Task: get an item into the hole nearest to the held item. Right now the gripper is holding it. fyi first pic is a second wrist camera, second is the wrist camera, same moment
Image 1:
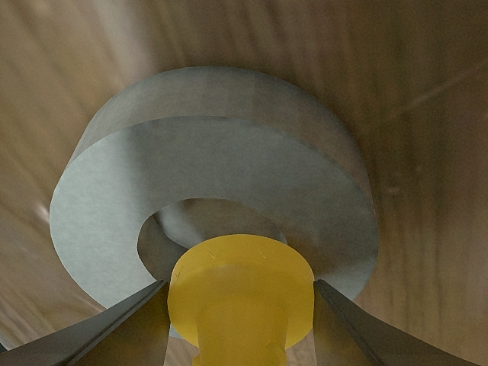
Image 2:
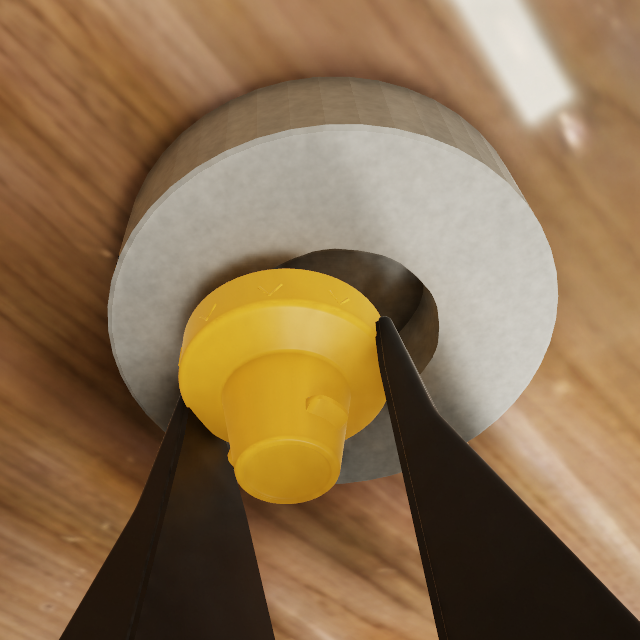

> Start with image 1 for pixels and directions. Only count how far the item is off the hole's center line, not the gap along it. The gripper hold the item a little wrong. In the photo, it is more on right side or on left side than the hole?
Right side
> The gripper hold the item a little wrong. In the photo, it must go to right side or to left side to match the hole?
Left side
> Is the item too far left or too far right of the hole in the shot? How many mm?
Right, 9.3 mm
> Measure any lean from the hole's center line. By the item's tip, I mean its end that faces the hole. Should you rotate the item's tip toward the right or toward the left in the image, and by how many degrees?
Toward the right, 1.8°
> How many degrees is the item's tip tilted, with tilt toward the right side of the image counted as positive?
-1.8°
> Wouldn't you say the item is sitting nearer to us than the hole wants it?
No
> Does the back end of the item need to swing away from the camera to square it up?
Yes
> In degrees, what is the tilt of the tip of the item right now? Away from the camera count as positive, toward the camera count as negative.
+2.6°
